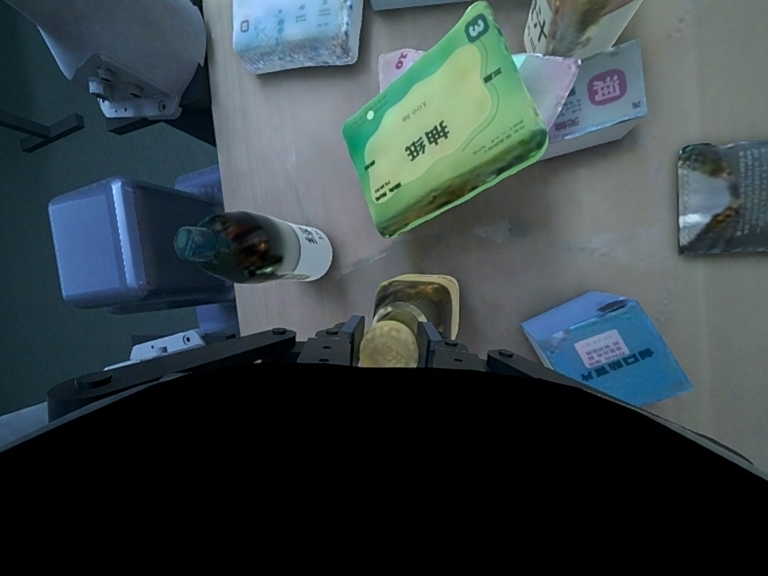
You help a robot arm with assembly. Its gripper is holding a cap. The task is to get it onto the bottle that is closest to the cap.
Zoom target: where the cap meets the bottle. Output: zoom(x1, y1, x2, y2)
zoom(330, 290, 450, 410)
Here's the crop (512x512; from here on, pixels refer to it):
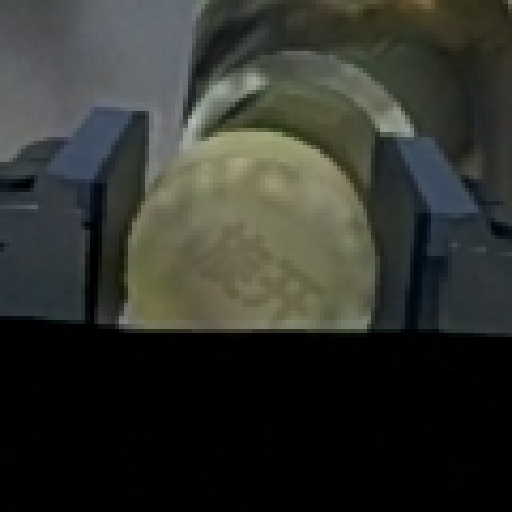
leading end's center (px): [251, 239]
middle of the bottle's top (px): [275, 197]
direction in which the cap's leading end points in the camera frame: [0.06, -0.12, 0.99]
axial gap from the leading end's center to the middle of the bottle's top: 4.8 mm
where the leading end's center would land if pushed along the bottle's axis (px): [261, 229]

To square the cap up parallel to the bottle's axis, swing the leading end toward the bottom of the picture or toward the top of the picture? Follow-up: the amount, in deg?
3° down

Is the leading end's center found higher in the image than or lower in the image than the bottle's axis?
lower

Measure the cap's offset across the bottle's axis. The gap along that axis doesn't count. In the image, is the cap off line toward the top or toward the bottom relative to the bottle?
Toward the bottom

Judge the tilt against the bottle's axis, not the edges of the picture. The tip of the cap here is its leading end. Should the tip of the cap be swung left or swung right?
It should be swung right.

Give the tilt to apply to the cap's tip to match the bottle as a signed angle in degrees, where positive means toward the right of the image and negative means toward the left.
+14°

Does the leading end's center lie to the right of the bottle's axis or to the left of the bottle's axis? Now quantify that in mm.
1.9 mm left

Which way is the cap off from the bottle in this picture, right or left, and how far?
Left, 1.9 mm
